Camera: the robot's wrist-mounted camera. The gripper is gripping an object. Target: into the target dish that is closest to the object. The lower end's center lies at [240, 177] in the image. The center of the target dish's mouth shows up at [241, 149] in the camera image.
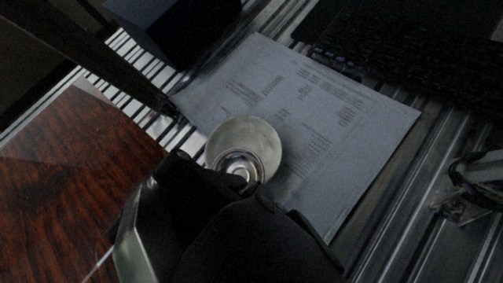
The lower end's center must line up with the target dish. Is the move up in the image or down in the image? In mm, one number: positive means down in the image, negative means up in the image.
-34
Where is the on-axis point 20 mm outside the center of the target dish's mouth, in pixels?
[237, 145]
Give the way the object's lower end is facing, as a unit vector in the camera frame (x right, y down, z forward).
[0.29, 0.32, 0.90]
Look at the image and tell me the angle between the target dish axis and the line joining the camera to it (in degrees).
21.0
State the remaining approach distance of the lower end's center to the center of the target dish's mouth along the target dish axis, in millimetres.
Can't tell exactly from this far: probably 0 to 10 mm. A closer look would help.
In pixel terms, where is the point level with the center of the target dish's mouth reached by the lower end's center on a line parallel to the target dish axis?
[240, 177]
